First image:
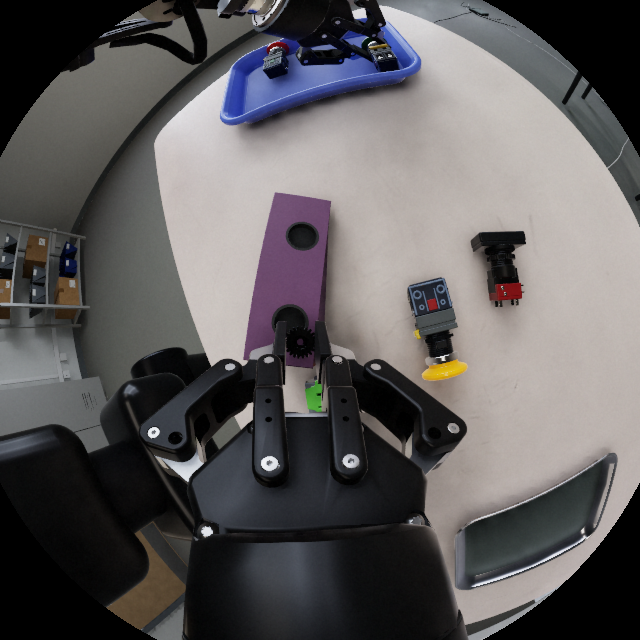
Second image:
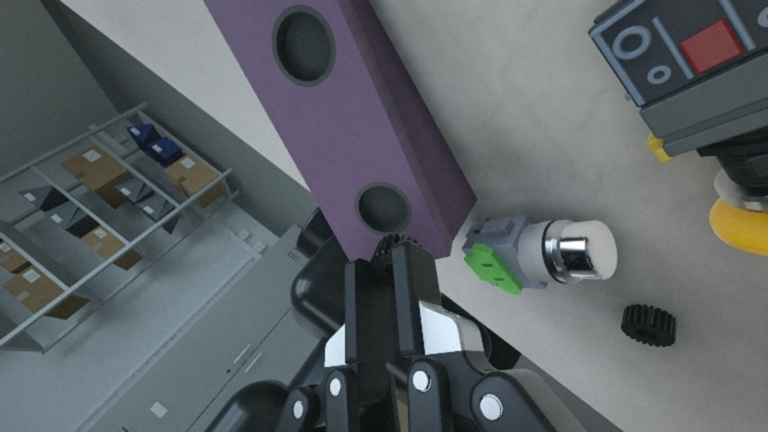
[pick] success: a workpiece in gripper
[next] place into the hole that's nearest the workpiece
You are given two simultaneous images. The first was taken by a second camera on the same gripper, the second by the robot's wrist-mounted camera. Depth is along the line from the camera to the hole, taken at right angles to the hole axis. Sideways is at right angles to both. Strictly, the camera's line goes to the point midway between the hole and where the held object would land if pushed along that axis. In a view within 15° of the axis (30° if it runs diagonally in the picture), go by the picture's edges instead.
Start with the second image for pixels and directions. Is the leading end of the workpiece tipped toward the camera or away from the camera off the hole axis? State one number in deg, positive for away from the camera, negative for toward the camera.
-6

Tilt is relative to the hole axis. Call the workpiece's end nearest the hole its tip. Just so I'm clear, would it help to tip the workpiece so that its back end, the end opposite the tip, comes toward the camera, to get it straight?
Yes

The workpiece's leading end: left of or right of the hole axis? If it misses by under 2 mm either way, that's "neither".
right

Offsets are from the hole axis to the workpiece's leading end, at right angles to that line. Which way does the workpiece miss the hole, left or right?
right

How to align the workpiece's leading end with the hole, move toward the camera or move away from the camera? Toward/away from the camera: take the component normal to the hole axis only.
toward

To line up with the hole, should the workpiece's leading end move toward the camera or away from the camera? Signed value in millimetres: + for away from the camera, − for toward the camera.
-3.8

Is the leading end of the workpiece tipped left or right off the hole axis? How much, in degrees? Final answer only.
left, 4°

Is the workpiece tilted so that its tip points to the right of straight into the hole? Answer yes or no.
no
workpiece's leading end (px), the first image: (299, 341)
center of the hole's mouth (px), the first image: (290, 322)
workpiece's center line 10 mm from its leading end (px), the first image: (300, 342)
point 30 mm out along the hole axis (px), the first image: (292, 315)
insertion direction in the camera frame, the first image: [-0.16, 0.16, 0.97]
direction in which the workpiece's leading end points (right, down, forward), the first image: [-0.12, 0.05, 0.99]
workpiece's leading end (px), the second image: (401, 252)
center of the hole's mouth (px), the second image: (382, 210)
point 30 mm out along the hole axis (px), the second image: (360, 242)
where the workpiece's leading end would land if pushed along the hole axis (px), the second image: (409, 232)
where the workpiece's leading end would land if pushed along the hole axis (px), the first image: (297, 343)
